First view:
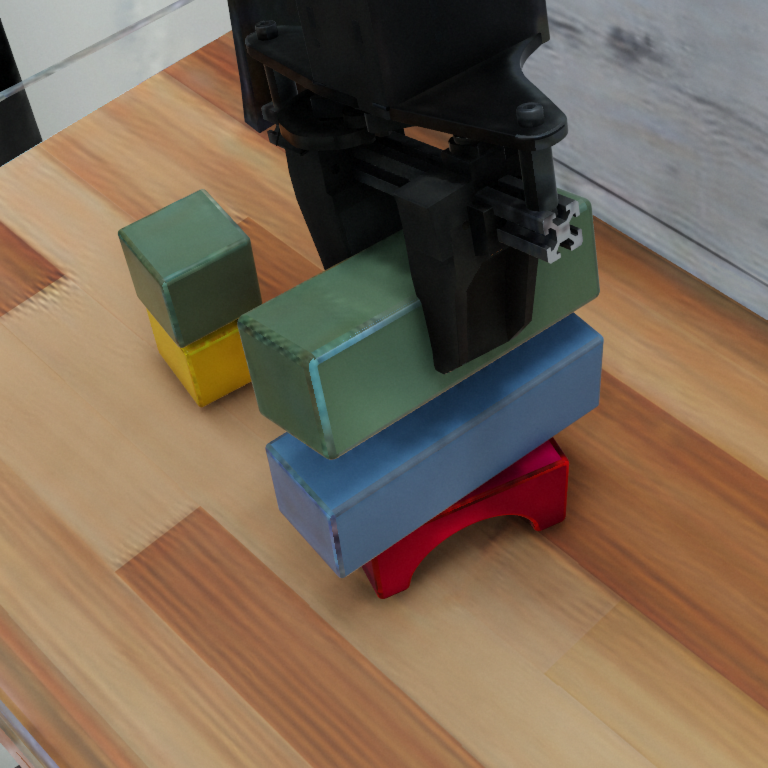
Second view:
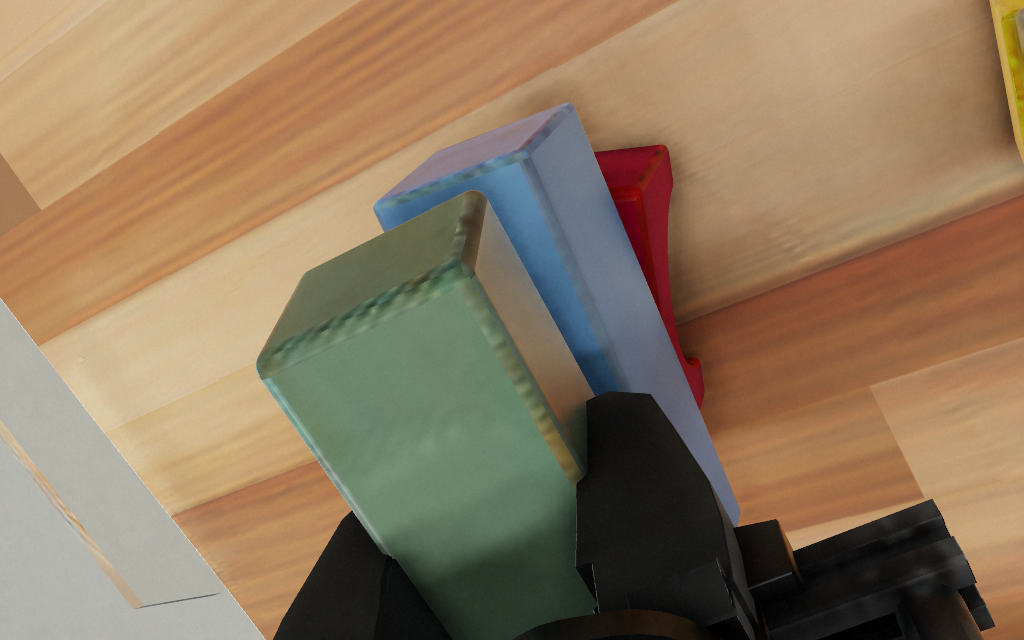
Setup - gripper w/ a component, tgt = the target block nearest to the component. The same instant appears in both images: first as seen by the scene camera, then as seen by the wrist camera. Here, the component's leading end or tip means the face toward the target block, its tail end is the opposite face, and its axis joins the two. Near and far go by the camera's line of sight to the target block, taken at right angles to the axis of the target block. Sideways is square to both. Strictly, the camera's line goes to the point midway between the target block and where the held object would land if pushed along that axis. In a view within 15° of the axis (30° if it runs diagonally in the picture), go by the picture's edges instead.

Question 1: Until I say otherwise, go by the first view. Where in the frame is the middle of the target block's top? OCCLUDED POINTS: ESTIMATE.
[436, 389]

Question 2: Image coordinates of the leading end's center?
[435, 355]

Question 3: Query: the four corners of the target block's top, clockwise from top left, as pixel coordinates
[261, 445], [528, 274], [604, 335], [331, 520]

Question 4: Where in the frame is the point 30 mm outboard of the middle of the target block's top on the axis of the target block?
[431, 309]

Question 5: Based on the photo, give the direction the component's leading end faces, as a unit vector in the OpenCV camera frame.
[0.17, 0.81, 0.56]

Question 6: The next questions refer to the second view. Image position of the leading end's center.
[527, 460]

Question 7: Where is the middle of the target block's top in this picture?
[553, 415]

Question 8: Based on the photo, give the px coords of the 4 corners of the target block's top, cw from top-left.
[362, 207], [521, 147], [728, 607], [578, 628]

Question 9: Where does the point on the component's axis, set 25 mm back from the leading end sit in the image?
[524, 562]

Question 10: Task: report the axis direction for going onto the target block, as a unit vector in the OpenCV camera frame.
[0.30, -0.45, 0.84]

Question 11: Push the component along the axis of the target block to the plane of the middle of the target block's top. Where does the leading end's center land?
[550, 415]

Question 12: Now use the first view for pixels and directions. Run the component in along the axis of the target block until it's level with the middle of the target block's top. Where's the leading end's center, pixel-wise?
[437, 390]

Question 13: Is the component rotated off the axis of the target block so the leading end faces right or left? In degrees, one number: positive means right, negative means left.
+5

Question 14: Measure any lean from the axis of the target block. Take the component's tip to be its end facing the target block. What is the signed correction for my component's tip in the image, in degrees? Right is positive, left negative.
-5°

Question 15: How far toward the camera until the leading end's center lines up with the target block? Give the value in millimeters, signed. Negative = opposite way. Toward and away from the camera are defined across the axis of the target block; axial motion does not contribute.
-0.4

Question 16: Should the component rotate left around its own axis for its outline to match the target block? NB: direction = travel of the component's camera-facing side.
yes

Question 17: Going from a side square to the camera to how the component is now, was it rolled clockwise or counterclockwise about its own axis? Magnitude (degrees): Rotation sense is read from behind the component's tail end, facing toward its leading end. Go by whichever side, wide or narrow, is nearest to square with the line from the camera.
counterclockwise, 34°

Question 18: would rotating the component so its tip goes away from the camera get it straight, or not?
yes

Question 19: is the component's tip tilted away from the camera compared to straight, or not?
no
